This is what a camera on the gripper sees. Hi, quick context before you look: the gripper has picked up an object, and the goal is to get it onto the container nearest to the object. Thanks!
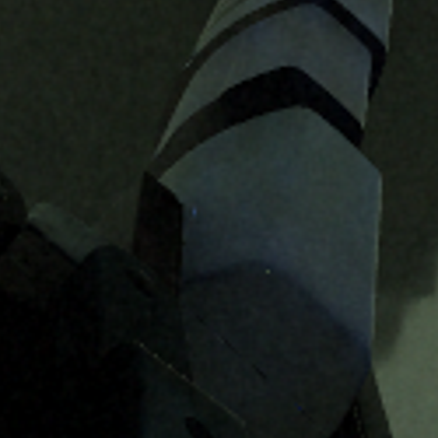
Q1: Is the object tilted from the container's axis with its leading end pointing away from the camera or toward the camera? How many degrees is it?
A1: 2° away

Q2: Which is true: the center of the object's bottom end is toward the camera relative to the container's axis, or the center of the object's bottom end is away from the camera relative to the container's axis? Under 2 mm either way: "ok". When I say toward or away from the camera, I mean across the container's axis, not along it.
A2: Away

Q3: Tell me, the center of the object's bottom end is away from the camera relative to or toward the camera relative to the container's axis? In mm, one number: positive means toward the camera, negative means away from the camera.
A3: -5

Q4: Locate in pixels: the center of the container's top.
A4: (243, 175)

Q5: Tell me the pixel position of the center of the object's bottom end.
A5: (242, 229)

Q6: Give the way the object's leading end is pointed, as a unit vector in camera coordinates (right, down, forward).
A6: [0.23, -0.37, 0.90]

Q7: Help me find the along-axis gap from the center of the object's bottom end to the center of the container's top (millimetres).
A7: 7

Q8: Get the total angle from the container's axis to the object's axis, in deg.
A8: 2
